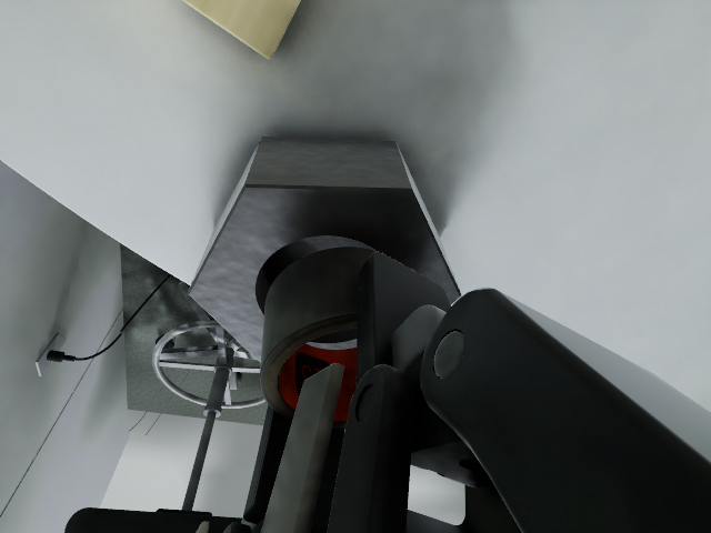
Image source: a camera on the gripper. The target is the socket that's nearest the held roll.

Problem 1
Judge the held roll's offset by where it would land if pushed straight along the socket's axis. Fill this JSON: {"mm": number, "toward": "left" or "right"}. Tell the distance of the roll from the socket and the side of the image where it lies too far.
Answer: {"mm": 4.6, "toward": "right"}
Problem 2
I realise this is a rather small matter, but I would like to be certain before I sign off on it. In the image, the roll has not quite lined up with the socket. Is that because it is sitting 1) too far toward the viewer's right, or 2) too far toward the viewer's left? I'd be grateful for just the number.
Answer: 1
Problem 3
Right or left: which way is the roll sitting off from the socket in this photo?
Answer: right
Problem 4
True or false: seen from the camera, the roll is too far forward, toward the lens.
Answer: True
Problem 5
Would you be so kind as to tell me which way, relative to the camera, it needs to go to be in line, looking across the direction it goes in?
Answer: Away from the camera
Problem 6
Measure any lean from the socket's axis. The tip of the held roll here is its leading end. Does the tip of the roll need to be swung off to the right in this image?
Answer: Yes.
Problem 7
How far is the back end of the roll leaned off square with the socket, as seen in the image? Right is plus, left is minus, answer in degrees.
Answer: 4°
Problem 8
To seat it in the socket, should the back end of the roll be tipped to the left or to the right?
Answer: left
